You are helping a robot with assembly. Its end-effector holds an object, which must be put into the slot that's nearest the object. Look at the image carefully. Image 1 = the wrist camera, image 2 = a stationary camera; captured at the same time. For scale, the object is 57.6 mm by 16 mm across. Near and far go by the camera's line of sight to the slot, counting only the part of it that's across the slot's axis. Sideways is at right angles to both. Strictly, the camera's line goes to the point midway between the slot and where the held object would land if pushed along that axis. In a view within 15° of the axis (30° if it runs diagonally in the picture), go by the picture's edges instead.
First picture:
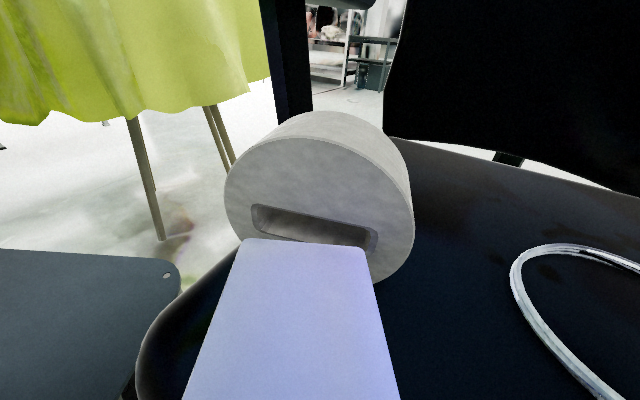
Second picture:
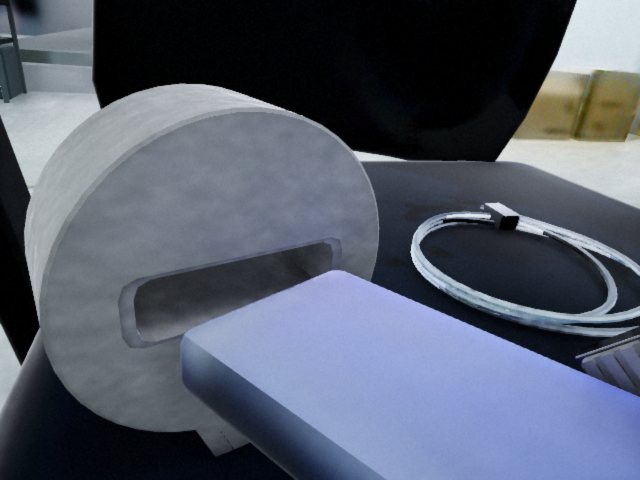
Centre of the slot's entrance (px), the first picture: [310, 230]
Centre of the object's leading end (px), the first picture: [303, 250]
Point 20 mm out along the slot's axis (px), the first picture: [298, 260]
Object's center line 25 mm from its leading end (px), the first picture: [301, 299]
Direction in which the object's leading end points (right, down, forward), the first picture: [-0.02, -0.56, 0.83]
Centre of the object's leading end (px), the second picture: [267, 315]
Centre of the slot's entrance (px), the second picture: [245, 288]
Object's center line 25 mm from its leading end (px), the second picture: [341, 358]
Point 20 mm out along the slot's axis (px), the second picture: [280, 325]
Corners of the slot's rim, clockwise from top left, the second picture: [131, 283], [334, 239], [328, 291], [138, 346]
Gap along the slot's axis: 13 mm
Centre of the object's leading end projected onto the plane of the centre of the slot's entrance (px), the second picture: [246, 292]
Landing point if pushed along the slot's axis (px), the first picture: [311, 232]
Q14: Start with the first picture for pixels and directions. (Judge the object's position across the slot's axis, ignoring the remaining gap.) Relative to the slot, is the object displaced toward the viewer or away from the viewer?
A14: Away from the viewer
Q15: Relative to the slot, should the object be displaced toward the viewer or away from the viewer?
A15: Toward the viewer
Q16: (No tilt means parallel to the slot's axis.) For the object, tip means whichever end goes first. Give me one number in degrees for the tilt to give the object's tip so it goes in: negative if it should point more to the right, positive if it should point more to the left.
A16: -14°
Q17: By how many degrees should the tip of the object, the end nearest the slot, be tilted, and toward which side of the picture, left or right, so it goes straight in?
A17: 14° to the right
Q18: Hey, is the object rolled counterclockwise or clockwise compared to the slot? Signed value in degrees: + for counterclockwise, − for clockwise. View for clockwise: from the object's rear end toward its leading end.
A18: -4
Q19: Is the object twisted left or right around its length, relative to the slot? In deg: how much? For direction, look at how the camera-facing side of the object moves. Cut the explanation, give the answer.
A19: 4° right
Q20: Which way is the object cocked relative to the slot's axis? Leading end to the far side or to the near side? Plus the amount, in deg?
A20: 6° to the far side
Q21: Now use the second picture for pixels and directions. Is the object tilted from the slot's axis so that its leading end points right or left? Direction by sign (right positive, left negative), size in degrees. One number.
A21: -14
